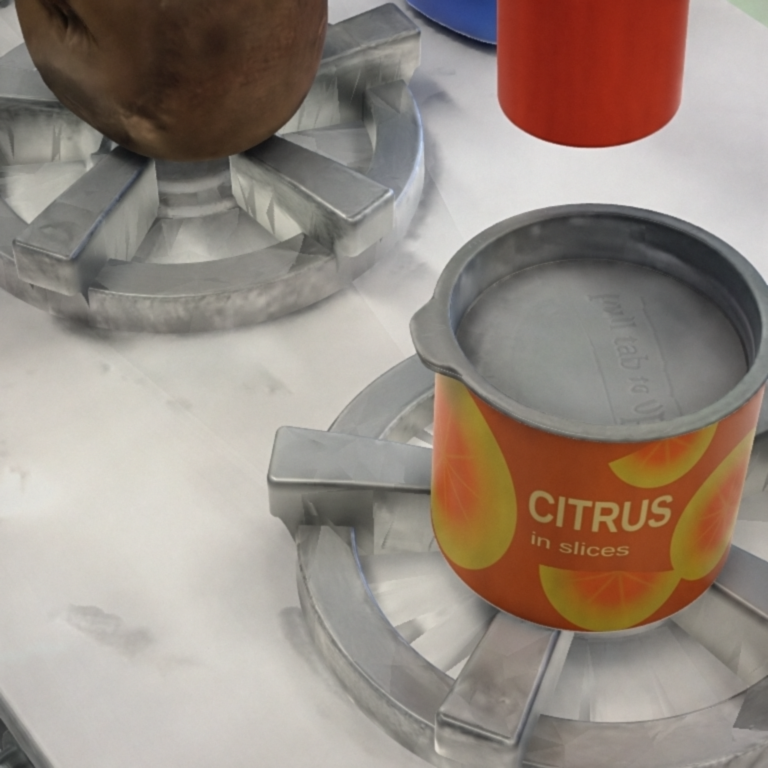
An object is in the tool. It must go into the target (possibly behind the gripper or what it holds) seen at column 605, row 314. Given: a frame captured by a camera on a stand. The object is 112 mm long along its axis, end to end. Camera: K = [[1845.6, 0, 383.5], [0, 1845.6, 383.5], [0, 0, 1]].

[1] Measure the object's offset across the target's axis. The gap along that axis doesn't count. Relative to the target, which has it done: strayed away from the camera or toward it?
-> away
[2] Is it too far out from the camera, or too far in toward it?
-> Too far out from the camera, 24 mm.
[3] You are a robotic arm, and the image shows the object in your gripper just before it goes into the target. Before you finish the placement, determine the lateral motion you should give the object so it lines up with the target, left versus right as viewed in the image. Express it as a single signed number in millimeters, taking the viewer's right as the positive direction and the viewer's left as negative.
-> +7 mm
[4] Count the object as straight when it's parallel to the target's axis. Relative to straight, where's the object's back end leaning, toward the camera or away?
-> It's leaning away from the camera.
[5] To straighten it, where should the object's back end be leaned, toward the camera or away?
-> It should be leaned toward the camera.
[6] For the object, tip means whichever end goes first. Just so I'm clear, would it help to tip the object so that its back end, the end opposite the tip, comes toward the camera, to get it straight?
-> Yes
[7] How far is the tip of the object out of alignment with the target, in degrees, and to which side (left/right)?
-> 3 degrees, right
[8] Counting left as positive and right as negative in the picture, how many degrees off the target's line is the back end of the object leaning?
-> 3°
